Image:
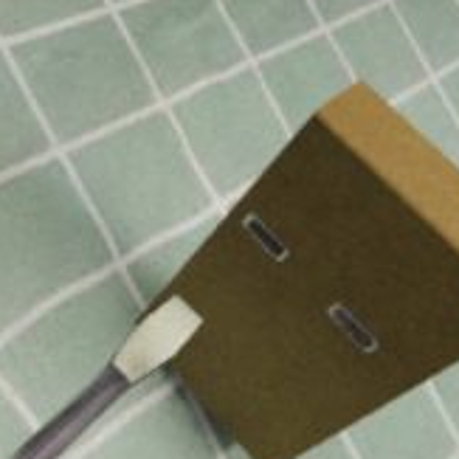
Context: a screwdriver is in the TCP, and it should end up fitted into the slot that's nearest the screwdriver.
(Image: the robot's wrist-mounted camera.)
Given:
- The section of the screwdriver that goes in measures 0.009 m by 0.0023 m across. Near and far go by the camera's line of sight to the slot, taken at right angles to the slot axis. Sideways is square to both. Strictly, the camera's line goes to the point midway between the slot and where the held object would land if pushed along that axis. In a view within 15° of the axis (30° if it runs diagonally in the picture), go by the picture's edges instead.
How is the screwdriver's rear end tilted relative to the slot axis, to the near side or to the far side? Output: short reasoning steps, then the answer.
Leading end at (188, 308)
30 mm back along its center line: (104, 389)
If it were straight, that would be at (90, 386)
The difference has a component of 8.6 px to the near side
At about 2.61 px/mm, that's 8.6 / 2.61 = 3.3 mm
Its rear end leans asin(3.3 / 30) = 6° that way, so its leading end points to the far side
=> near side

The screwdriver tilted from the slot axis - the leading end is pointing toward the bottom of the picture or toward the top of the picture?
up

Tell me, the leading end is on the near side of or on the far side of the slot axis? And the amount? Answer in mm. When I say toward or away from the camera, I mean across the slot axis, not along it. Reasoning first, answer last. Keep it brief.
Leading end at (188, 308), slot at (265, 237)
Gap along the axis ≈ 33.2 mm
Pushed straight in, it lands at (277, 237)
Its miss has a component of 9.6 px to the near side
Scale that way ≈ 3.03 px/mm
Offset = 9.6 / 3.03 = 3.2 mm
=> near side, 3.2 mm
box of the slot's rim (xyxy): [245, 216, 286, 258]
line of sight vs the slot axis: 46°
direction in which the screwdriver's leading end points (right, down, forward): [0.64, -0.40, 0.66]
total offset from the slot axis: 3.6 mm
